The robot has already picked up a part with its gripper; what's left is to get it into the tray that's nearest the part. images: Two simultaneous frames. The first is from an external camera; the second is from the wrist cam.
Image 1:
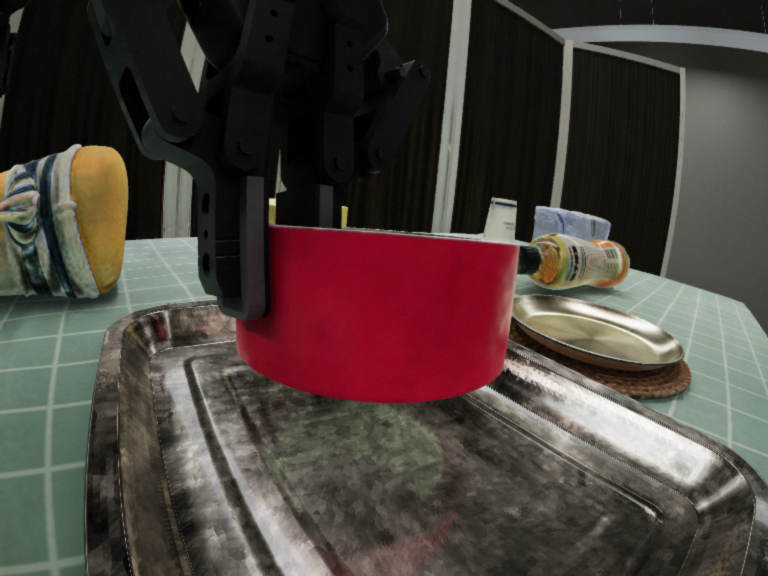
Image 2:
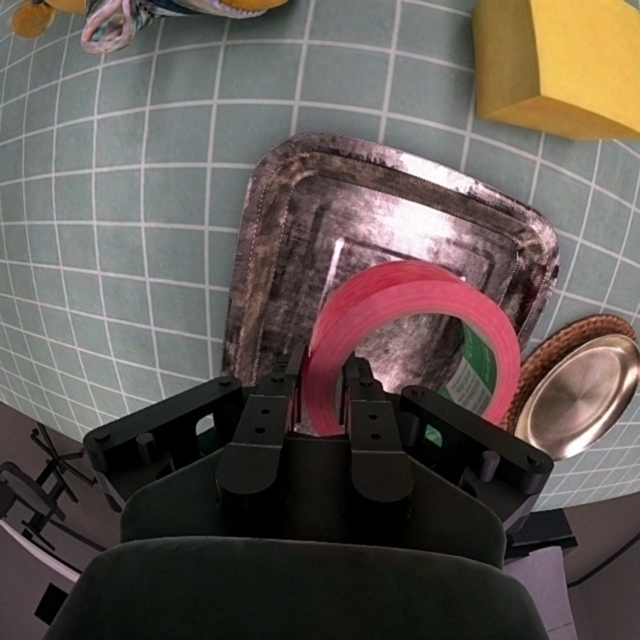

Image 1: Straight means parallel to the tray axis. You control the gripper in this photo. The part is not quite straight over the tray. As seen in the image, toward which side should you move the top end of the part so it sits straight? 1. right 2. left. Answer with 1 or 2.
1

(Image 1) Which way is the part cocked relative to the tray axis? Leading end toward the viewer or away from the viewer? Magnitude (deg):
6° toward

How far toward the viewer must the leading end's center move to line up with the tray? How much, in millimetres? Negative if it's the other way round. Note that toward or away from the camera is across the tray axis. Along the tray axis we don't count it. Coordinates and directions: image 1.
28.5

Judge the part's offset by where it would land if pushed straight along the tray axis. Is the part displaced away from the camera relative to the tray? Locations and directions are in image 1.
Yes
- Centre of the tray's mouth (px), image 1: x=386, y=409
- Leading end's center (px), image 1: x=370, y=343
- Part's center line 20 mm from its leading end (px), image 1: x=373, y=292
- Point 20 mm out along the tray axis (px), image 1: x=393, y=355
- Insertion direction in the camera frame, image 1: [-0.11, 0.96, 0.26]
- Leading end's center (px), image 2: x=402, y=351
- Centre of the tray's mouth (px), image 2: x=368, y=374
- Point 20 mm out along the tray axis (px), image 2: x=369, y=395
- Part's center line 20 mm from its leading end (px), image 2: x=409, y=368
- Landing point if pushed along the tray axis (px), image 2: x=399, y=341
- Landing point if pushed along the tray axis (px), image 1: x=367, y=368
